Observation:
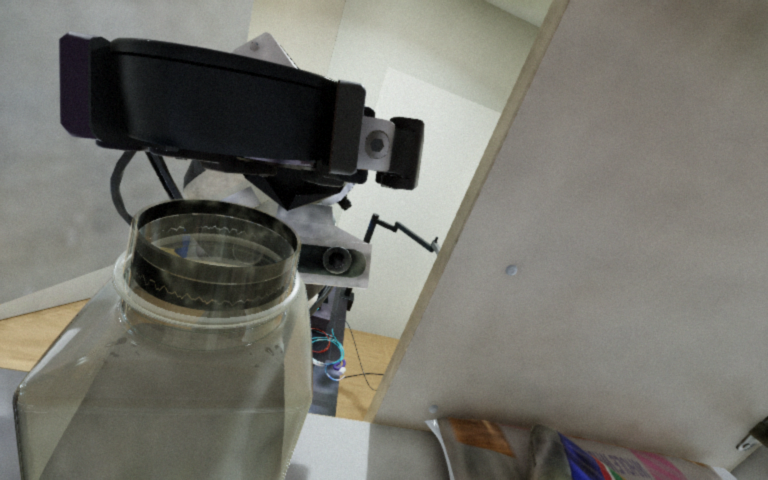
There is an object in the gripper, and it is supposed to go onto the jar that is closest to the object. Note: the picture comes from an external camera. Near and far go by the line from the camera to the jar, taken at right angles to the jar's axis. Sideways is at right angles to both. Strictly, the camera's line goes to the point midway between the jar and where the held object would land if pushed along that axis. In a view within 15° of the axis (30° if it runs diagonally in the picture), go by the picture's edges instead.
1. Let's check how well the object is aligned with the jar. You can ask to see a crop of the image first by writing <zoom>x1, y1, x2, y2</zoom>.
<zoom>0, 0, 350, 350</zoom>
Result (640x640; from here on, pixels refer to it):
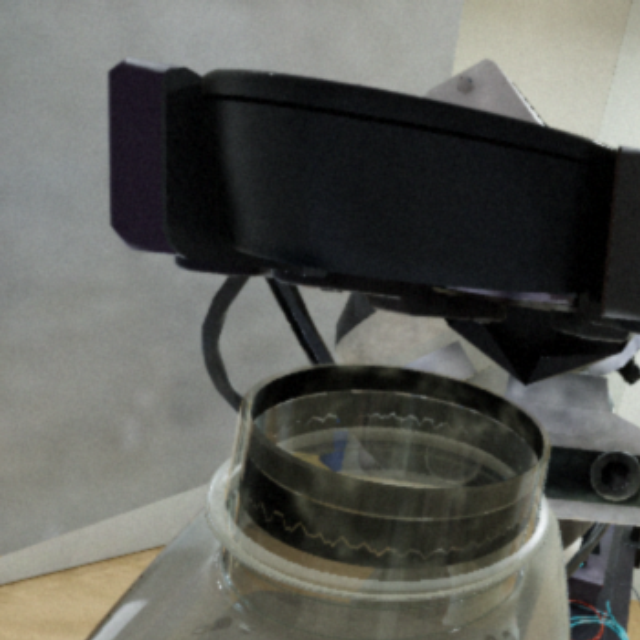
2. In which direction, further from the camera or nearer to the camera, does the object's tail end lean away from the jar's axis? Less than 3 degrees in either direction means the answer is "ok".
Further
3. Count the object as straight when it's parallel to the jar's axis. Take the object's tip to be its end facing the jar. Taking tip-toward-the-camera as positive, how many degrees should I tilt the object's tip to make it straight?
-6 degrees
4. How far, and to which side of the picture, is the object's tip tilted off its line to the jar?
9° to the right
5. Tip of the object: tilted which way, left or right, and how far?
9° to the right
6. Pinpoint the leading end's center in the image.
(446, 261)
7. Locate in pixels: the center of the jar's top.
(413, 418)
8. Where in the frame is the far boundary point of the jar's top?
(423, 368)
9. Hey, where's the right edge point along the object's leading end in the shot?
(617, 281)
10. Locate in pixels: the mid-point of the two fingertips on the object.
(394, 190)
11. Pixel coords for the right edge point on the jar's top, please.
(552, 440)
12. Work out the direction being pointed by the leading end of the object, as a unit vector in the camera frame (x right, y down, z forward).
[-0.15, 0.93, 0.33]
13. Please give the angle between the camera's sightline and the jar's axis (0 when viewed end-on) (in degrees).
64
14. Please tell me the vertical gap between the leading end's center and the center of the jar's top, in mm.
29
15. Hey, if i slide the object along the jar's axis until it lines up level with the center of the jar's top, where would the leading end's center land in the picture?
(416, 425)
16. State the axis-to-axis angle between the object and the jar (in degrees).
11
